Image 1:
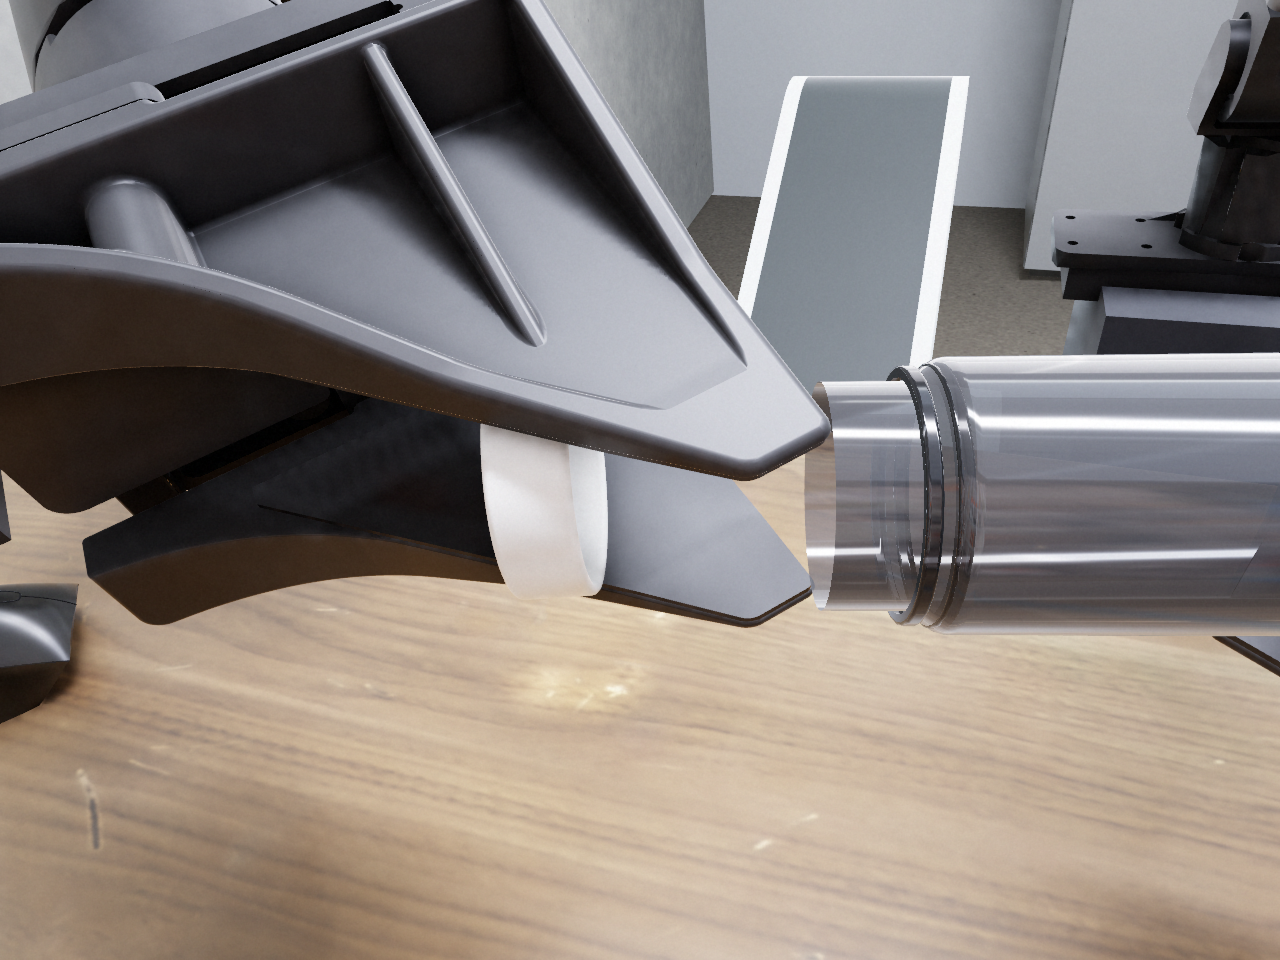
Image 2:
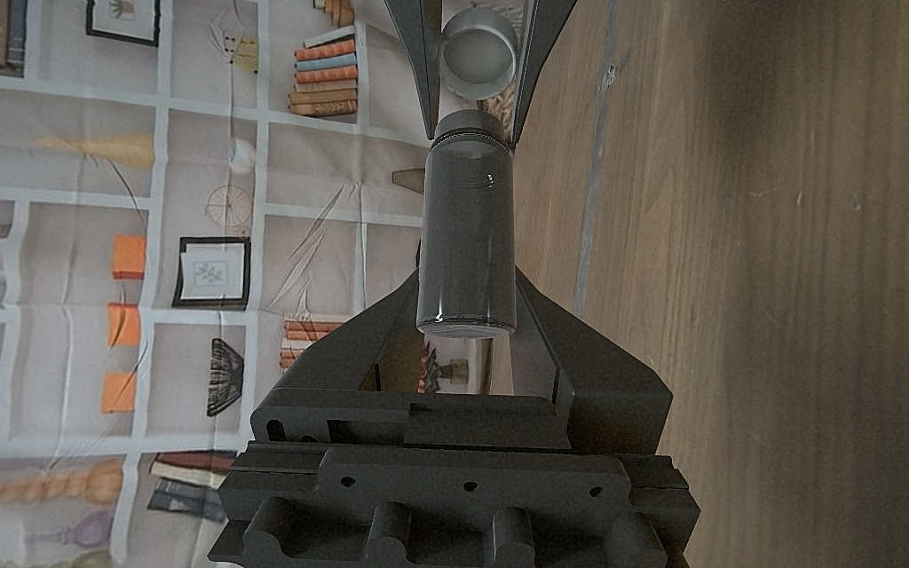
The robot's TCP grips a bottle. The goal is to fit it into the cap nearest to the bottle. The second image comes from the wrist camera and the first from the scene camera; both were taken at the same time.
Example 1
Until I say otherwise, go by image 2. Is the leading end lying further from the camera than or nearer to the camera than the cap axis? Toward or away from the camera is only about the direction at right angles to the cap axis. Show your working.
Image 2: leading end at (469, 136), cap at (476, 67)
Image 1: leading end at (818, 495), cap at (589, 468)
Let g be the gap along the axis, d the offset away from image 2's camera, and s the offset to the right in image 2
s ≈ 0.3 mm
In image 2 it looks 25.4 mm out along the axis: 0.62 g + 0.78 d = 25.4
In image 1 it looks 29.9 mm out along the axis: 0.99 g - 0.1 d + 0.11 s = 29.9
Solving: g = 31.0 mm, d = 7.9 mm
Answer: further
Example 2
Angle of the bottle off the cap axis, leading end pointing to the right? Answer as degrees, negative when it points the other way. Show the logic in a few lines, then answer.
Leading end at (469, 136)
50 mm back along its center line: (467, 242)
If it were straight, that would be at (458, 239)
The difference has a component of 9.5 px to the right
At about 2.57 px/mm, that's 9.5 / 2.57 = 3.7 mm
Its tail end leans asin(3.7 / 50) = 4° that way, so its leading end points to the left
Answer: -4
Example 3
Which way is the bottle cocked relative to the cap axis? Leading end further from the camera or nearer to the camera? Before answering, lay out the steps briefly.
If it were straight, the bottle would be seen about 48° from end-on
It's seen about 50° from end-on
Its tail end leans 50 - 48 = 2° further from the camera, so its leading end points nearer to the camera
Answer: nearer
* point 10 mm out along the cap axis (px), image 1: (659, 462)
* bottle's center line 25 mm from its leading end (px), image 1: (1010, 495)
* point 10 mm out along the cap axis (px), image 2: (474, 84)
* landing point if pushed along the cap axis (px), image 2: (475, 82)
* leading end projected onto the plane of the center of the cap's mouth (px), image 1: (587, 513)
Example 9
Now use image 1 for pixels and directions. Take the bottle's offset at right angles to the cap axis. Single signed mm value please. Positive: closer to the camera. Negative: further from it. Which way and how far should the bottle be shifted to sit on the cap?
-4.8
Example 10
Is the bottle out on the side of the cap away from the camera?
No
